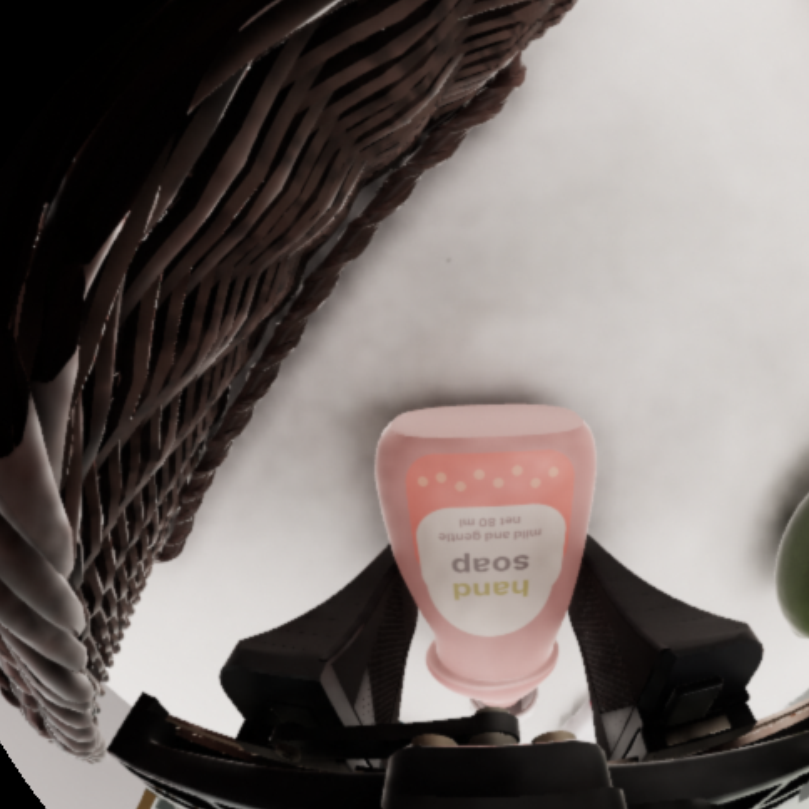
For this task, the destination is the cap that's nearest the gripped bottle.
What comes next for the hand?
Move the gripped bottle 2 mm right. Then guide it straight in.
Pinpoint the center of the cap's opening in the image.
(503, 690)
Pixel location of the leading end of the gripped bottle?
(499, 688)
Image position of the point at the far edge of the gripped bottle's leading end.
(499, 670)
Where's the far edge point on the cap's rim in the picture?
(503, 667)
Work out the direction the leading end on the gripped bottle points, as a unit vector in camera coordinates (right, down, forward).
[0.02, 0.92, 0.38]
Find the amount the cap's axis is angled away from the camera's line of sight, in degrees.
33.7
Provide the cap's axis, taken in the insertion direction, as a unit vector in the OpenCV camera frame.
[0.02, 0.93, 0.37]
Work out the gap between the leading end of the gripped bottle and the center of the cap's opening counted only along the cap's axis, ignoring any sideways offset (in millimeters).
3
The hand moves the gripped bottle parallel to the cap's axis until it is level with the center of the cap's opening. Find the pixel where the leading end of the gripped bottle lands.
(499, 692)
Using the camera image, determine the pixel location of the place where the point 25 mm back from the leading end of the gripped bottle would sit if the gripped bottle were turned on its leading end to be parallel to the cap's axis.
(499, 650)
